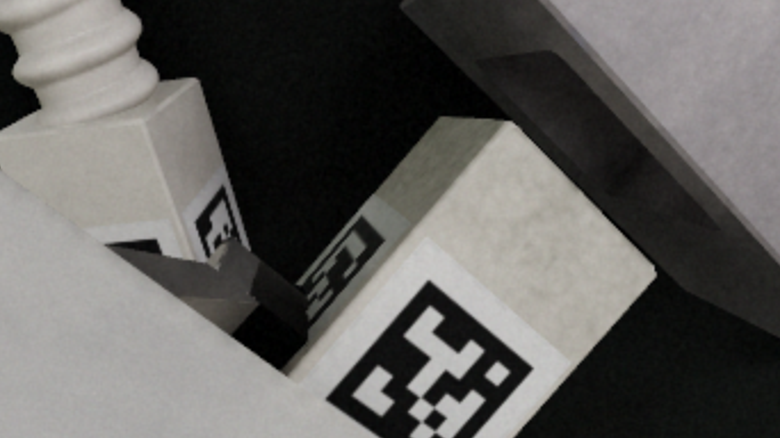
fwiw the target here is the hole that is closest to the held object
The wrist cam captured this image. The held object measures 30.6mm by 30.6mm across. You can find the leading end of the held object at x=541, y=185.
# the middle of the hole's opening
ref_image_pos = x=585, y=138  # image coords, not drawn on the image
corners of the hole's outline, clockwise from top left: x=472, y=60, x=554, y=48, x=726, y=234, x=605, y=194
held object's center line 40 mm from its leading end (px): x=363, y=390
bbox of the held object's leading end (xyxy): [441, 112, 662, 273]
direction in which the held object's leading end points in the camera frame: [0.65, -0.76, -0.04]
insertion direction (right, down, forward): [0.65, -0.75, -0.09]
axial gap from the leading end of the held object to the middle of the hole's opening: 9.1 mm
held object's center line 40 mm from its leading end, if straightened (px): x=365, y=388
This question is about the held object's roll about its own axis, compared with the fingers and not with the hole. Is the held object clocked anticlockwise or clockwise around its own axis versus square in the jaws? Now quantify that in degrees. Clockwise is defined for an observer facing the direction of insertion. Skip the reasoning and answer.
clockwise, 0.9°
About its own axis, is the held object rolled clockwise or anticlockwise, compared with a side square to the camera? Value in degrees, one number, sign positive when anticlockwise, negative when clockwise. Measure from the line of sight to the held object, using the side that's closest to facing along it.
-23.1
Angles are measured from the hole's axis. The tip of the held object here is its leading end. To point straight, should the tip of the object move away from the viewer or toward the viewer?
toward
